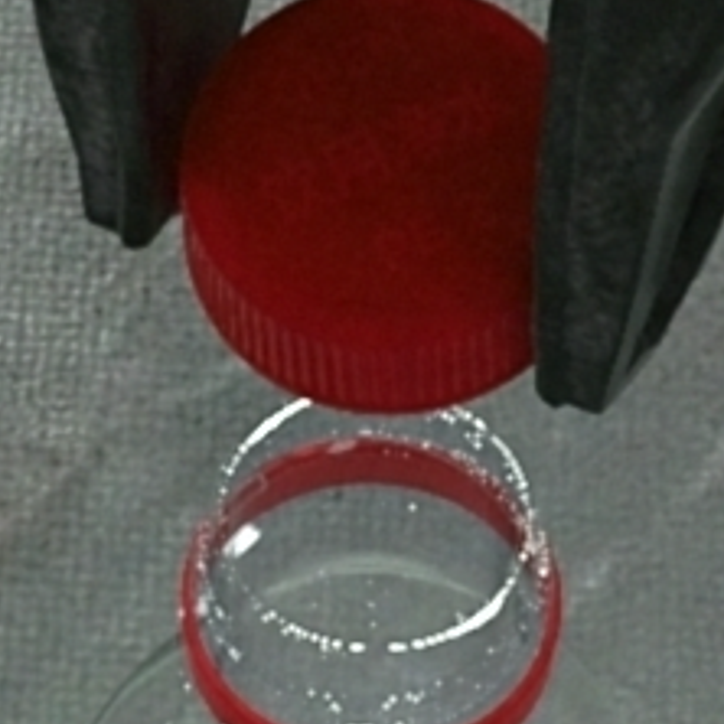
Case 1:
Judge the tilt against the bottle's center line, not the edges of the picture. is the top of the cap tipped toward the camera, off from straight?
yes
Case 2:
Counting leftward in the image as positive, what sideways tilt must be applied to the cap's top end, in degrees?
-4°
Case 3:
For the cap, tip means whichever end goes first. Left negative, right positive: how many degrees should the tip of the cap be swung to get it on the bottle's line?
-4°
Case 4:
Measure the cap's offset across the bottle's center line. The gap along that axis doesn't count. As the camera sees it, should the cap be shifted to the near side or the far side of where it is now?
the near side
